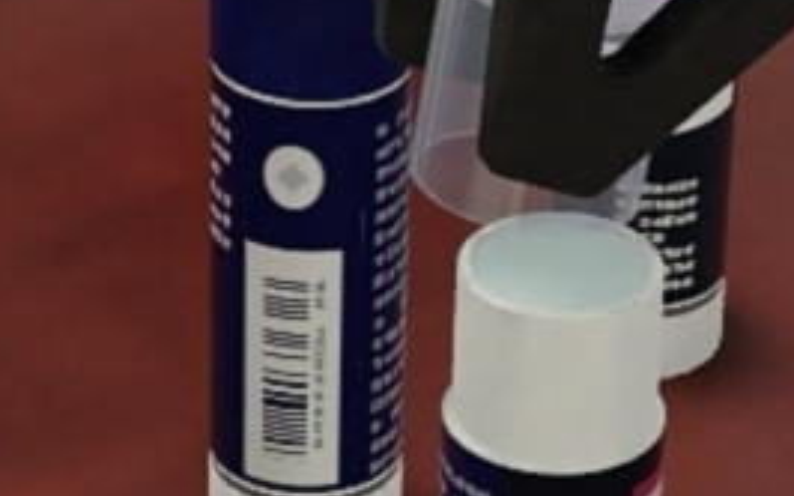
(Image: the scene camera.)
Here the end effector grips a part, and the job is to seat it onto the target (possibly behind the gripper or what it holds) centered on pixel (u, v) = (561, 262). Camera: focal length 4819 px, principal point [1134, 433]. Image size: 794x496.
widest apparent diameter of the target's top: 206 px
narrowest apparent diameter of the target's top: 105 px
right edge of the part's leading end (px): [639, 203]
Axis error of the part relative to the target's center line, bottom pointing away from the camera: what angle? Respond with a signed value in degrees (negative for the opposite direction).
-4.3
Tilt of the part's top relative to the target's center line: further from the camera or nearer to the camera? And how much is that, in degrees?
further, 4.3°
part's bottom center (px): [524, 183]
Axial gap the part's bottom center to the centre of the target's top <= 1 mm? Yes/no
no
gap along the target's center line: 10.5 mm
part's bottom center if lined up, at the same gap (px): [565, 178]
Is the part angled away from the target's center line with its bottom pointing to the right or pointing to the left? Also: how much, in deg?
left, 7.7°
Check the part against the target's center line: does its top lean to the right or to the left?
right
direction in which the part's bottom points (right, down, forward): [-0.23, 0.86, 0.45]
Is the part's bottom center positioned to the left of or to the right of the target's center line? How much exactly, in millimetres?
left, 4.3 mm
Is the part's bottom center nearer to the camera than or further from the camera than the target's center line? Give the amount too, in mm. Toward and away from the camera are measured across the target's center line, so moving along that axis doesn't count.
nearer, 1.6 mm
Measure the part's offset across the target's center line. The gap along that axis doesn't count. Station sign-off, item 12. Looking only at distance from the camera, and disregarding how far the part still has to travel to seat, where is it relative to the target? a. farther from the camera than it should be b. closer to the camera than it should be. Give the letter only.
b
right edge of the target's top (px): [665, 267]
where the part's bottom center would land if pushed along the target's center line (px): [520, 267]
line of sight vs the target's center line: 59.1°
